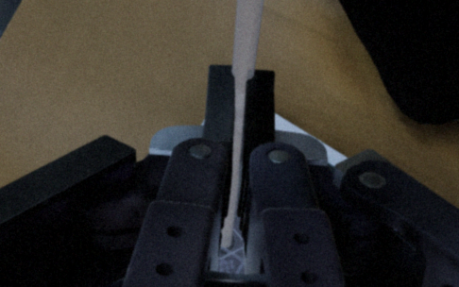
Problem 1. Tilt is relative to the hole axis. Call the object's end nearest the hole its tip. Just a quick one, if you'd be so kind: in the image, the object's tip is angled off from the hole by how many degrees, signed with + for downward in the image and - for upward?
+14°
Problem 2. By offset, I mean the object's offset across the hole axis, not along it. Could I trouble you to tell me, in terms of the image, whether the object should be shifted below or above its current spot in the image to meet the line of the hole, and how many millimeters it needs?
Above, 1 mm
